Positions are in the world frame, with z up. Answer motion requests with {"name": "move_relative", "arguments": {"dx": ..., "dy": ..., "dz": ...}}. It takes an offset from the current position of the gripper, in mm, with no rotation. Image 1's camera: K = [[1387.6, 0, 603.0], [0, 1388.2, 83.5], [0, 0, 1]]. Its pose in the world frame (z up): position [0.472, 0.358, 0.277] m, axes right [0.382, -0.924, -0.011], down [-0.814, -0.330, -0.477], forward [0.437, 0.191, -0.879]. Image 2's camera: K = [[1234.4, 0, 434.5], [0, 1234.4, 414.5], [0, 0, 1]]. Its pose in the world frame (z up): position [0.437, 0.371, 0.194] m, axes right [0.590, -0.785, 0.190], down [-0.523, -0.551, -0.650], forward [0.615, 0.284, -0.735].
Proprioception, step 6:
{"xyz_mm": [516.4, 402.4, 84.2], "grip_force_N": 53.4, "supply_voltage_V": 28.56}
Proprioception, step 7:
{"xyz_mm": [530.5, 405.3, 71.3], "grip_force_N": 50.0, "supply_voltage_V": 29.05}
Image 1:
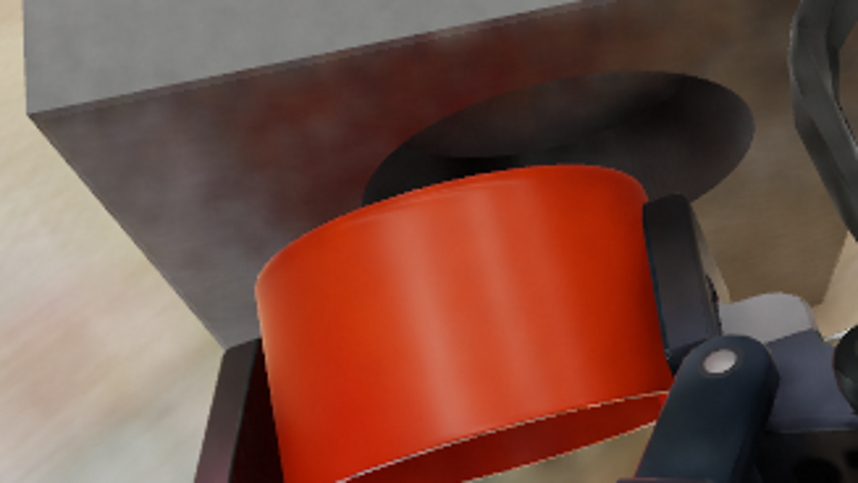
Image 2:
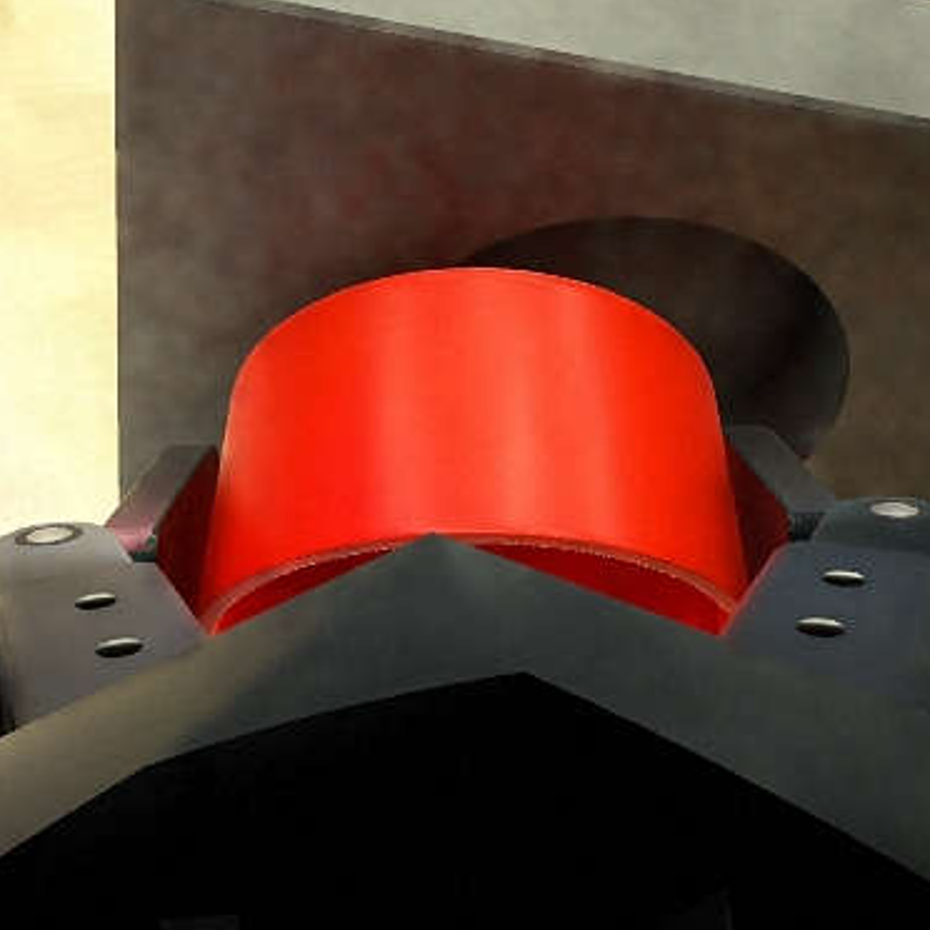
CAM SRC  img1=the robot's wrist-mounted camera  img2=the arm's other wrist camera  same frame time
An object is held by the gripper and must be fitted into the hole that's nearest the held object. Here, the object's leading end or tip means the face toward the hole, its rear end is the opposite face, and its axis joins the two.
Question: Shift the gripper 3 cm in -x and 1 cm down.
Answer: {"name": "move_relative", "arguments": {"dx": -30.0, "dy": 0.0, "dz": -10.0}}
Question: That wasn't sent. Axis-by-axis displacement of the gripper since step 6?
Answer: [14.1, 2.9, -12.9]
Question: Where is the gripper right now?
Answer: [530.5, 405.3, 71.3]
